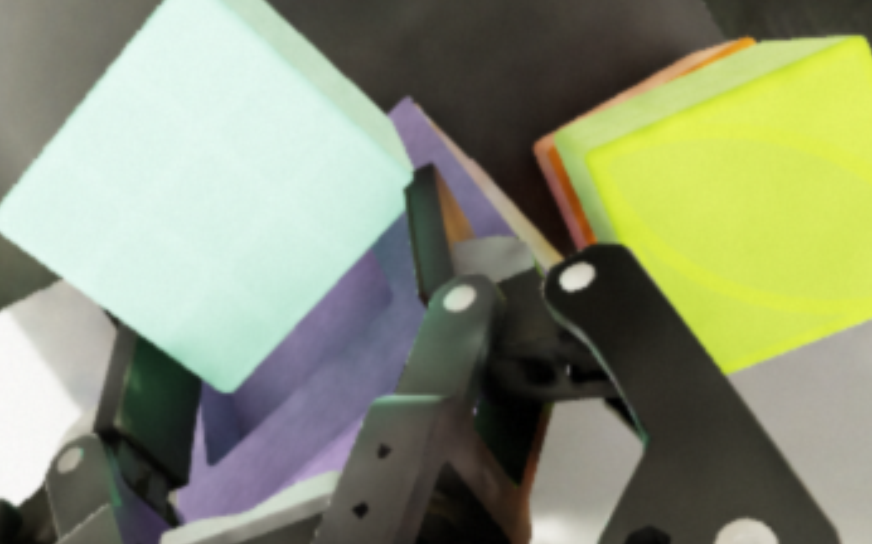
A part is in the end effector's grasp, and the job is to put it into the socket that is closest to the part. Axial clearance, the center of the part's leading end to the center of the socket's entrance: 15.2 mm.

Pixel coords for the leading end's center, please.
[320, 250]

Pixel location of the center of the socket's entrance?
[281, 320]

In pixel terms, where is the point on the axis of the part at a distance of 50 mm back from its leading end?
[139, 104]

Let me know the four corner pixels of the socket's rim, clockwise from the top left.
[191, 337], [343, 190], [396, 298], [208, 472]

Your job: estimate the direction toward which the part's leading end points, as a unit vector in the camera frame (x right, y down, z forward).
[0.74, 0.60, 0.31]

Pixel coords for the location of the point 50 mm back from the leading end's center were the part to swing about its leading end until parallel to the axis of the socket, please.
[146, 108]

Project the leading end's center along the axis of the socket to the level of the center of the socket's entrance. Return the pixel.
[364, 286]

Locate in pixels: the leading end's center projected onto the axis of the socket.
[237, 288]

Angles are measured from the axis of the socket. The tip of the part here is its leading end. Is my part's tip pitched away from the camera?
No.

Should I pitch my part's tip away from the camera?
Yes.

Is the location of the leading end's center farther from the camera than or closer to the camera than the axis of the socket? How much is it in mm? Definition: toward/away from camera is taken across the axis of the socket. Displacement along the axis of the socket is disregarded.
Closer, 22 mm

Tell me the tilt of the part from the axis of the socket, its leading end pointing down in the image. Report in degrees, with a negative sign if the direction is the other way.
0

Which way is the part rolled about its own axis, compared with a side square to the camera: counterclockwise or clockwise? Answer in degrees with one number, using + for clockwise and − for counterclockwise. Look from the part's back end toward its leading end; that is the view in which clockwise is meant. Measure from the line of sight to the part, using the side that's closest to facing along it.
+15
